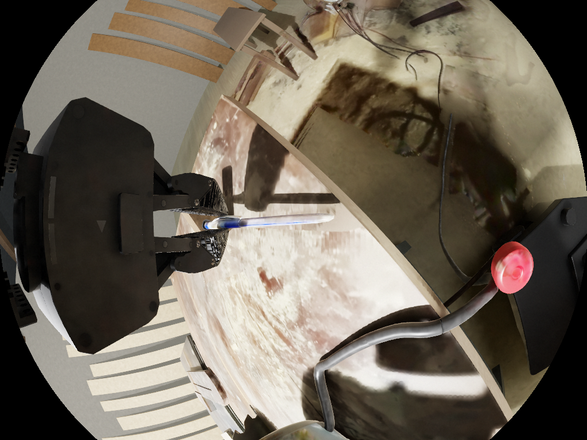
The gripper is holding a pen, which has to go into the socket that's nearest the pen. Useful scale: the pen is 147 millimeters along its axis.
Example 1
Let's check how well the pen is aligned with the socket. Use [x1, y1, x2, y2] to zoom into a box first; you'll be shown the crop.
[160, 170, 260, 270]
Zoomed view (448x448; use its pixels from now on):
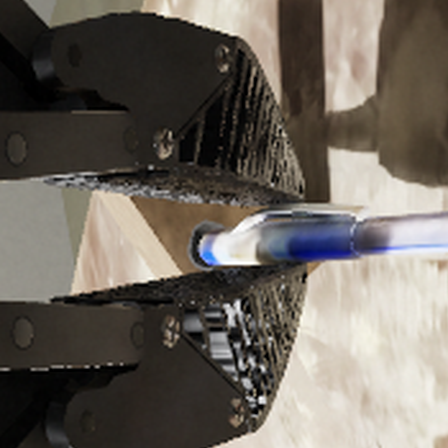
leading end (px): (210, 246)
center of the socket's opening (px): (210, 246)
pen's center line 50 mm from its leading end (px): (336, 239)
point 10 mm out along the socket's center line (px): (226, 246)
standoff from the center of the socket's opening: 2 mm
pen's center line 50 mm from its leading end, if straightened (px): (305, 243)
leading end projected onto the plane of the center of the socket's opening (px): (206, 246)

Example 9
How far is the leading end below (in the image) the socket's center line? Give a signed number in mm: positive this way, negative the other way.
0

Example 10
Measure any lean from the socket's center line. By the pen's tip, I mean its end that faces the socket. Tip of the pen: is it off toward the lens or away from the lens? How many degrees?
Toward the lens, 8.9°

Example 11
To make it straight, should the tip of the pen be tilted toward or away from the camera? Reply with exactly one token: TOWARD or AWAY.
AWAY

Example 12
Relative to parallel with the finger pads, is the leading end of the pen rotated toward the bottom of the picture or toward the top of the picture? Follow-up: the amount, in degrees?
down, 0.7°

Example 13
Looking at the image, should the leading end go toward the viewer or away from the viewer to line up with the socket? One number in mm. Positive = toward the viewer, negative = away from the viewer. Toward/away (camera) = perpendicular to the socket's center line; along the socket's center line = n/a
-1

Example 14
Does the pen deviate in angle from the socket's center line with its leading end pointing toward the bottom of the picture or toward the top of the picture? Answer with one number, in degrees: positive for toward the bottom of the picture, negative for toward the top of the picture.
0.7
